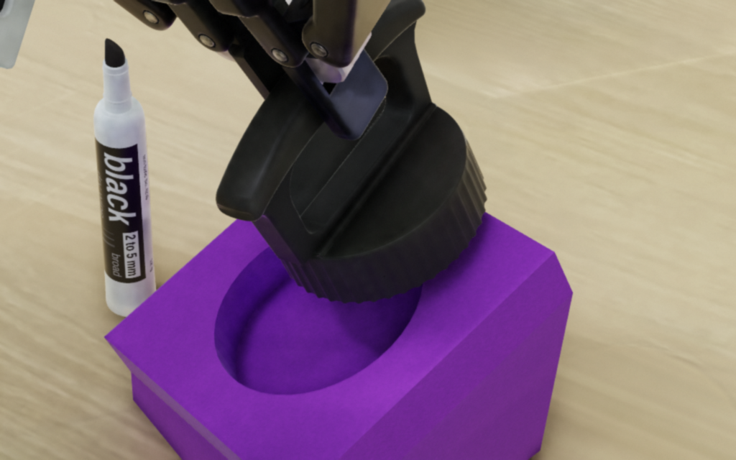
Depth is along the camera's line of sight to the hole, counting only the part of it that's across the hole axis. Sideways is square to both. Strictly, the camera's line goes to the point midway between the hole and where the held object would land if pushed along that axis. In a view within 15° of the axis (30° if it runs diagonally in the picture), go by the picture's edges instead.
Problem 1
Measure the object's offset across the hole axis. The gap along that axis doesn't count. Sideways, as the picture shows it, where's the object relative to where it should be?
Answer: Too far right
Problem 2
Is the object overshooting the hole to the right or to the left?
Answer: right
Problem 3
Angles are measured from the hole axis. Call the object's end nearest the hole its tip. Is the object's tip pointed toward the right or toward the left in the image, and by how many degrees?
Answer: Toward the left, 1.6°
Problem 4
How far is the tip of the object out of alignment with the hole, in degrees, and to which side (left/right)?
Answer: 1.6 degrees, left
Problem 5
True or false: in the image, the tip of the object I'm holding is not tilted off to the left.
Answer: False
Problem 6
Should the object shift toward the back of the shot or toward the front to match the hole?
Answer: Toward the front
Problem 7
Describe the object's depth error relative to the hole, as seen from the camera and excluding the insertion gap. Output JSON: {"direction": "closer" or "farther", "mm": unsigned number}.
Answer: {"direction": "farther", "mm": 8.2}
